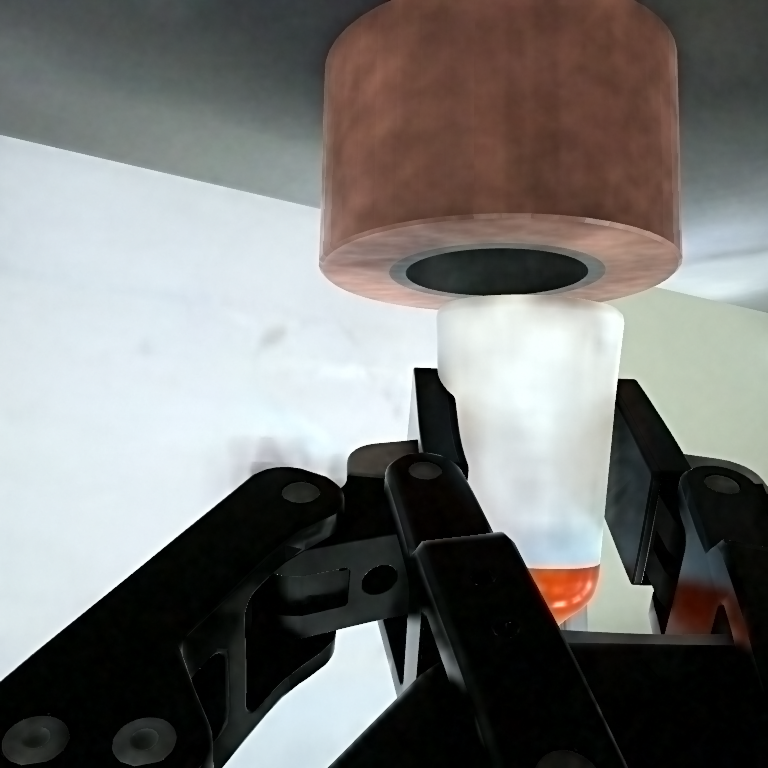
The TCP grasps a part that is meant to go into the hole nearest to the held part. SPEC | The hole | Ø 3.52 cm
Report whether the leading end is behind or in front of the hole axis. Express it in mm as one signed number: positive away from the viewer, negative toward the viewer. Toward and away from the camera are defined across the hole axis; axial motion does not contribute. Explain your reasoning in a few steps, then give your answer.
Leading end at (528,308), hole at (495,274)
Gap along the axis ≈ 8.0 mm
Pushed straight in, it lands at (528,266)
Its miss has a component of 7.3 px toward the viewer
Scale that way ≈ 1.37 px/mm
Offset = 7.3 / 1.37 = 5.3 mm
Answer: -5.3
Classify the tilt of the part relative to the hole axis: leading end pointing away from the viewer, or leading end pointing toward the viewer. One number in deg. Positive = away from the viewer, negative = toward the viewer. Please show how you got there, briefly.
If it were straight, the part would be seen about 77° from end-on
It's seen about 81° from end-on
Its rear end leans 81 - 77 = 4° away from the viewer, so its leading end points toward the viewer
Answer: -4
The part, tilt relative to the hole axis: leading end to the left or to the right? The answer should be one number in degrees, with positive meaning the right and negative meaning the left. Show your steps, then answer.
Leading end at (528,308)
30 mm back along its center line: (522,468)
If it were straight, that would be at (529,469)
The difference has a component of 6.8 px to the left
At about 5.51 px/mm, that's 6.8 / 5.51 = 1.2 mm
Its rear end leans asin(1.2 / 30) = 2° that way, so its leading end points to the right
Answer: 2
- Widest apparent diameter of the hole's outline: 182 px
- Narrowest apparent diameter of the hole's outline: 47 px
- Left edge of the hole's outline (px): (406,276)
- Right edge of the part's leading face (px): (622,310)
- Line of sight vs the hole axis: 75 degrees
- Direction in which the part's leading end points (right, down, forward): [0.05, -1.00, 0.06]
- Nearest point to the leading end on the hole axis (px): (495,314)
